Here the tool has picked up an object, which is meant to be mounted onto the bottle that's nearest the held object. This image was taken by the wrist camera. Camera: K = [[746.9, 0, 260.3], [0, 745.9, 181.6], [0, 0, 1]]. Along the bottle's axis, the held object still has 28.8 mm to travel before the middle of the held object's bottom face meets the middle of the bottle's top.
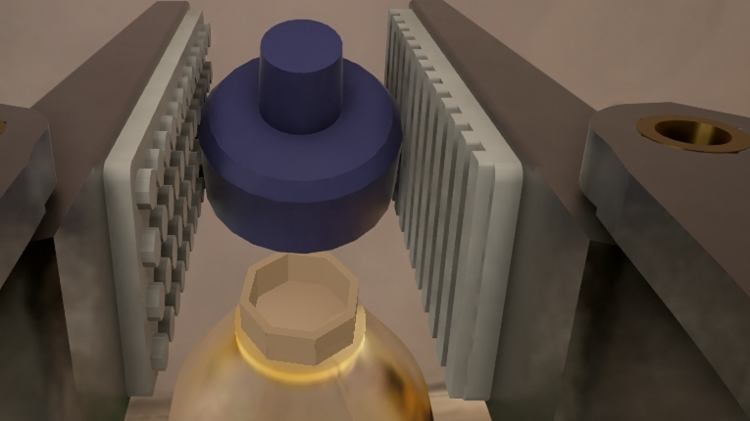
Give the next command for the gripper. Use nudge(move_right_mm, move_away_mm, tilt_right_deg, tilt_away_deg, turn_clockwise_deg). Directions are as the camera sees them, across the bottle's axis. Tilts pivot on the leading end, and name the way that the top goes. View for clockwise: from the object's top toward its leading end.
nudge(0.1, 5.1, -1, 10, 0)
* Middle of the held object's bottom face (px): [299, 175]
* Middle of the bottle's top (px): [300, 290]
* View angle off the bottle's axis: 41.1°
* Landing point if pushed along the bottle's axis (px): [299, 315]
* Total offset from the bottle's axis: 5.1 mm
